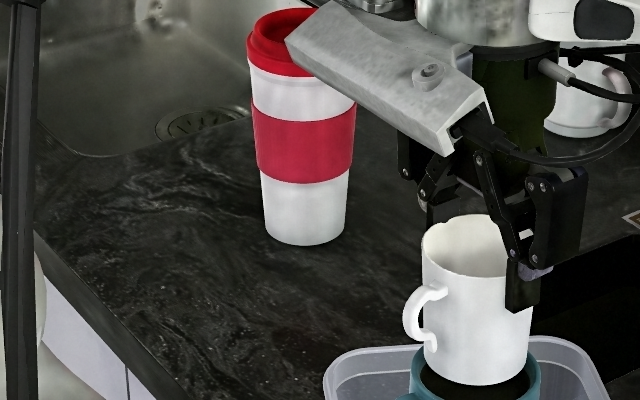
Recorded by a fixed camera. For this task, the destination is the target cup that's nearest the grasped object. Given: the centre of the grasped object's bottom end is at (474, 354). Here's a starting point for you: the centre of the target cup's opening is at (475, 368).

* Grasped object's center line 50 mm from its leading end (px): (478, 289)
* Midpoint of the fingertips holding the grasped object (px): (478, 287)
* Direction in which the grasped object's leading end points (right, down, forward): [0.01, 0.86, 0.51]
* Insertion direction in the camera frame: [0.00, 0.86, 0.51]
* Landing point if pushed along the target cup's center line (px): (474, 355)
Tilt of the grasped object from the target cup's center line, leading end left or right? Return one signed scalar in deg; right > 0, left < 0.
0
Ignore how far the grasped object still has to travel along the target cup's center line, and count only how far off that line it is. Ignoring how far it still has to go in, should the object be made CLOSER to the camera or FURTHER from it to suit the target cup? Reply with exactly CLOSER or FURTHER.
CLOSER
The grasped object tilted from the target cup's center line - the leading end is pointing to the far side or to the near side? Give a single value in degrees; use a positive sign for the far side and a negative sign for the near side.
1
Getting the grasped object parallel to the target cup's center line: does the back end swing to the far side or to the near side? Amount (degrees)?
Far side, 1°
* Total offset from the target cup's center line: 0.014 m
